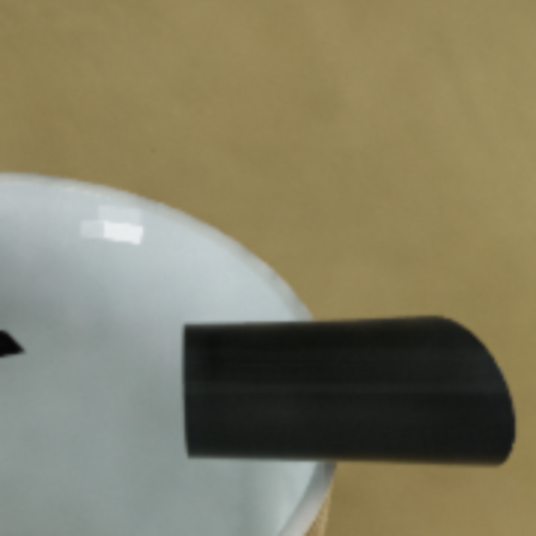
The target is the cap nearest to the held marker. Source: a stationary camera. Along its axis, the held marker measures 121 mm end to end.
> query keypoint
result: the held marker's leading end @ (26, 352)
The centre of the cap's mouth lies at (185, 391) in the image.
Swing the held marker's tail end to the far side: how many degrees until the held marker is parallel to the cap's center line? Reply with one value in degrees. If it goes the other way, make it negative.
12

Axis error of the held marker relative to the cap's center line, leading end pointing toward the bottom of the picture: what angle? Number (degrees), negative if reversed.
18
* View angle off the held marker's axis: 82°
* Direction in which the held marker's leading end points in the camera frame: [0.91, 0.30, 0.30]
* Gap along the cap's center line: 18.4 mm
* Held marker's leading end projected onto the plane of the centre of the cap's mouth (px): (185, 349)
